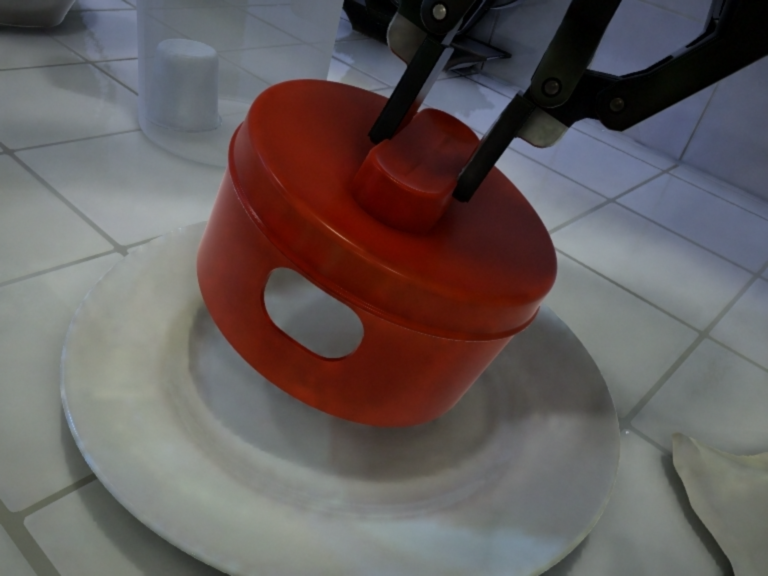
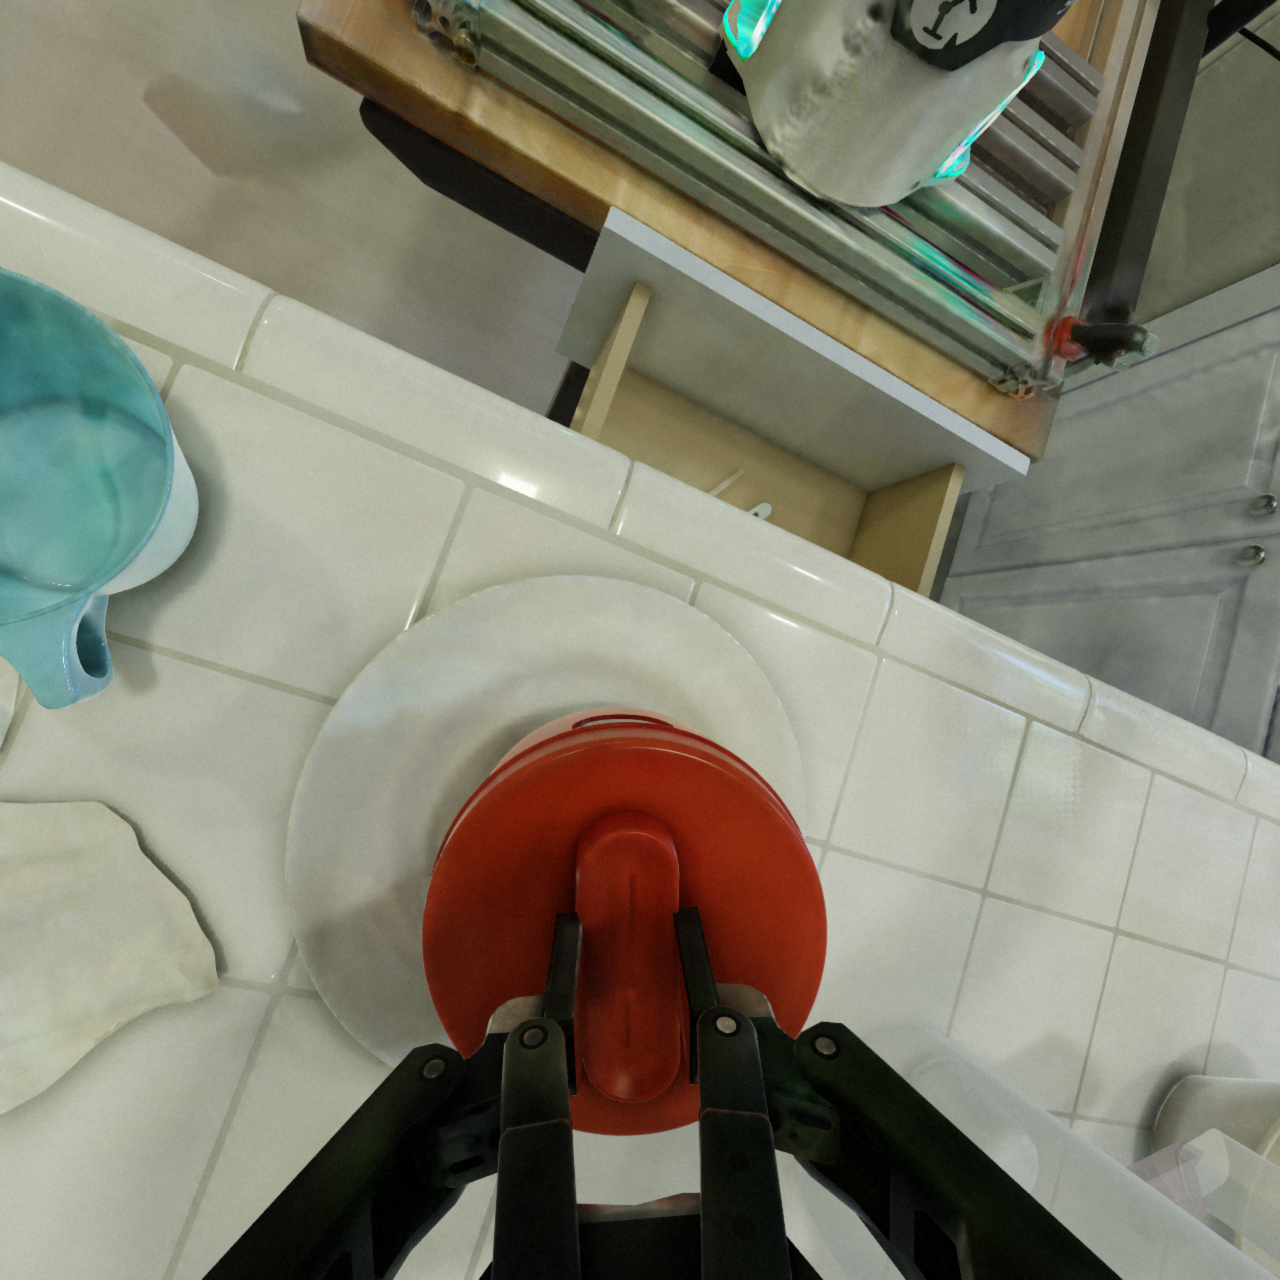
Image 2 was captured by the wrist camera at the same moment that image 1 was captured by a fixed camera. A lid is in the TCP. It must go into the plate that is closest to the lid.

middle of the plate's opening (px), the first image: [352, 348]
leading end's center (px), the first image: [343, 301]
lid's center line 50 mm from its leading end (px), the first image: [402, 203]
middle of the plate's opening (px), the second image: [585, 832]
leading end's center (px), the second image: [618, 858]
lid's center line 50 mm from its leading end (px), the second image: [624, 923]
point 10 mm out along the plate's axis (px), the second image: [591, 840]
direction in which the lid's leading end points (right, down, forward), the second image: [-0.07, -0.04, 1.00]
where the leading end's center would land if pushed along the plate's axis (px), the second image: [609, 847]
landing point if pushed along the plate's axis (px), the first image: [337, 329]
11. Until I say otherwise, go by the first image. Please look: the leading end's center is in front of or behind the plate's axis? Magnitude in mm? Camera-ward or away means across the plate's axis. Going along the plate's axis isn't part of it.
behind, 9 mm
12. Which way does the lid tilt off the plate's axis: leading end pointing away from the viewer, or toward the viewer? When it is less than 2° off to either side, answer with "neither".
neither
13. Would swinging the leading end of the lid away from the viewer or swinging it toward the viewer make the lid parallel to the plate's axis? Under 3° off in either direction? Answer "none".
none
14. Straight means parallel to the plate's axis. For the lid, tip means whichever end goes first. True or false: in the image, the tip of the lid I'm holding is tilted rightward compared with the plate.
False
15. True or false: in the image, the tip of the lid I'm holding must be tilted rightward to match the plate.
True
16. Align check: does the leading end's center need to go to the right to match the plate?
yes
